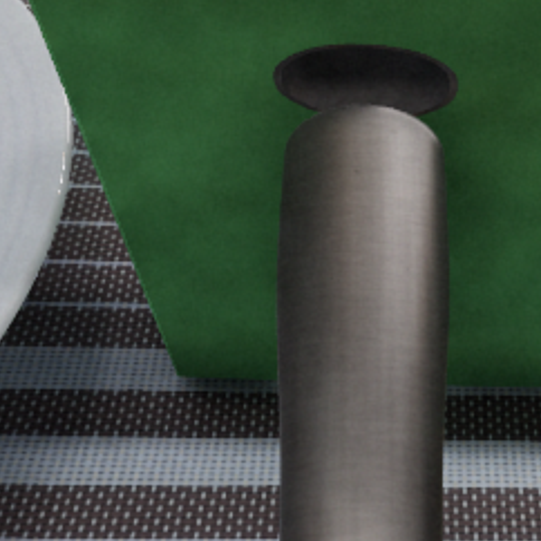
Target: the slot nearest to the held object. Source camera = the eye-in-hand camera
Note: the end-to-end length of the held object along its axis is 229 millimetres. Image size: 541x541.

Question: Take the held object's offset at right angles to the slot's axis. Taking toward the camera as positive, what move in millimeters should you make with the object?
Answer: -0.7 mm

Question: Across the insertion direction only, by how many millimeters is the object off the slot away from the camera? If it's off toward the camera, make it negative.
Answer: -0.7 mm

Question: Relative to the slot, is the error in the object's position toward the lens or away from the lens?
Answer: Toward the lens
